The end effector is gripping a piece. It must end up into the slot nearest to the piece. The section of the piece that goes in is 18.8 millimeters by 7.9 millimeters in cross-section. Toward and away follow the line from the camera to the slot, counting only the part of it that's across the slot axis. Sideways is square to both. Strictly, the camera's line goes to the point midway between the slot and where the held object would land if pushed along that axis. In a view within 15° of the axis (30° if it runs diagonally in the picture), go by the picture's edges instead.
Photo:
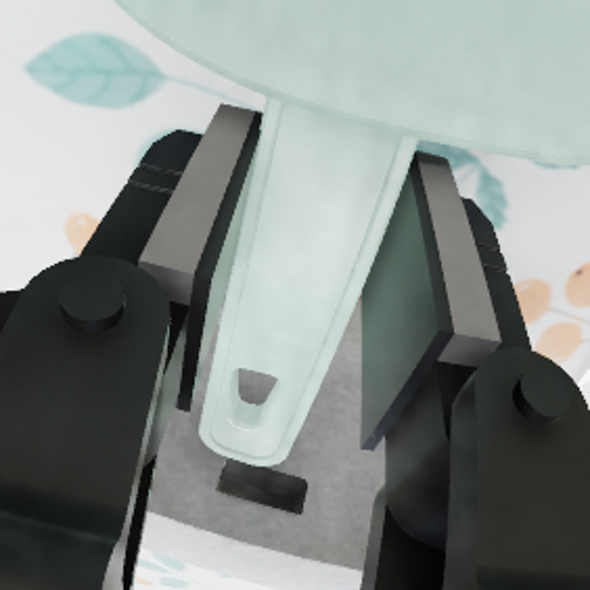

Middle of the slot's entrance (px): [263, 485]
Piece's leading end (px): [240, 446]
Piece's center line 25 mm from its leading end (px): [268, 373]
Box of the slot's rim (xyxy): [215, 456, 309, 515]
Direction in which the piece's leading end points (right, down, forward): [-0.20, 0.82, 0.53]
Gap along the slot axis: 15.1 mm
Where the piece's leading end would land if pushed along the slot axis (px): [229, 476]
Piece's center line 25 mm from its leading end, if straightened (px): [265, 379]
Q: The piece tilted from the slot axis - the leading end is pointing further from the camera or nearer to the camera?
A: Nearer
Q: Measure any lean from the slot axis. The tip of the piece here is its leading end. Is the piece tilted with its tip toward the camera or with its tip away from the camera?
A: It's tilted 4° with its tip toward the camera.
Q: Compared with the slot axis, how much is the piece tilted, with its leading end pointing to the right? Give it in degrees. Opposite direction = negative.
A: 0
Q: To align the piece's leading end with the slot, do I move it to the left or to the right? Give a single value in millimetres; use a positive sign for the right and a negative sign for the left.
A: +8.2
